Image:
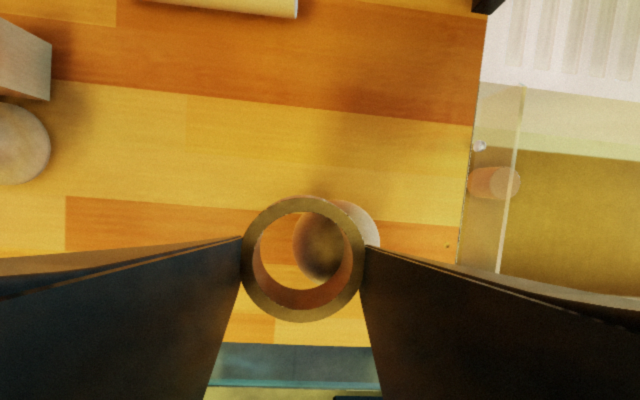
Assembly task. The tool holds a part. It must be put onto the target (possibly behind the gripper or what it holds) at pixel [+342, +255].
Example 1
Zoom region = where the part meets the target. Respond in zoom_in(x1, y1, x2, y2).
zoom_in(180, 170, 370, 360)
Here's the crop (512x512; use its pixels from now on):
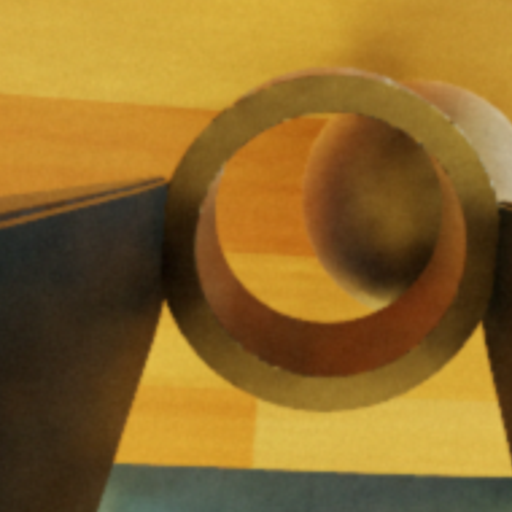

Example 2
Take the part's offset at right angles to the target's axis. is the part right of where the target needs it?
no

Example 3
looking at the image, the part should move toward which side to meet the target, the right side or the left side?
the right side

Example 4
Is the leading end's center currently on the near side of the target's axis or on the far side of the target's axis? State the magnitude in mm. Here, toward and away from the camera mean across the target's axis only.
near side, 7.5 mm

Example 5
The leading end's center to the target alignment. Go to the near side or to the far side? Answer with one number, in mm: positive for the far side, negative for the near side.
7.5
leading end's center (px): (330, 212)
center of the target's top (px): (437, 230)
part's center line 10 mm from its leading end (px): (332, 233)
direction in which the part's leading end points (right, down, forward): [-0.08, -0.08, 0.99]
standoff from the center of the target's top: 1.3 mm
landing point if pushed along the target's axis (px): (330, 209)
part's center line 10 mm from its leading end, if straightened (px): (331, 233)
